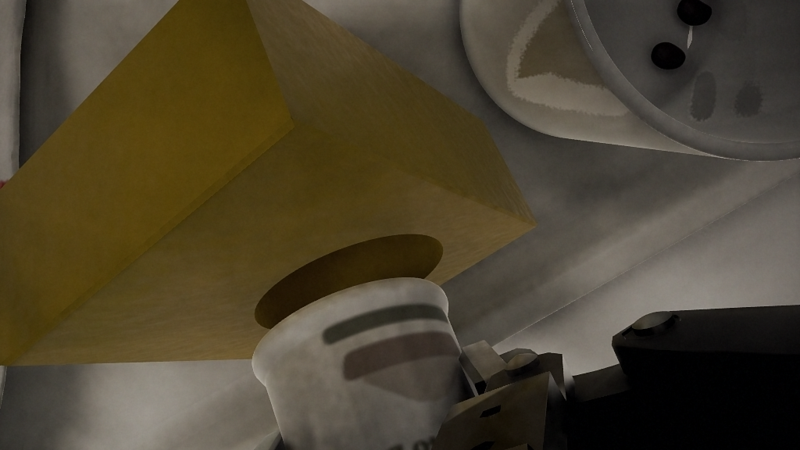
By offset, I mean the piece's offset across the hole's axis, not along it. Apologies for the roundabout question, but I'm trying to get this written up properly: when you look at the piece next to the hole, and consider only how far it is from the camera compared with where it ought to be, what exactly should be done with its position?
Move it farther from the camera
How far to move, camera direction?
4.5 mm away from the camera.
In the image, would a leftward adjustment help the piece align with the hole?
No
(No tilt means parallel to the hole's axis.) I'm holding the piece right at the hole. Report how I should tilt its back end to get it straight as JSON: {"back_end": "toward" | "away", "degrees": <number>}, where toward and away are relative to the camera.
{"back_end": "away", "degrees": 5}
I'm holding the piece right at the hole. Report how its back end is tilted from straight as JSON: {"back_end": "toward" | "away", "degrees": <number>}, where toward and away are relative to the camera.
{"back_end": "toward", "degrees": 5}
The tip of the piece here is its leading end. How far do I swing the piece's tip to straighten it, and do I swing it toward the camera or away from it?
5°, toward the camera
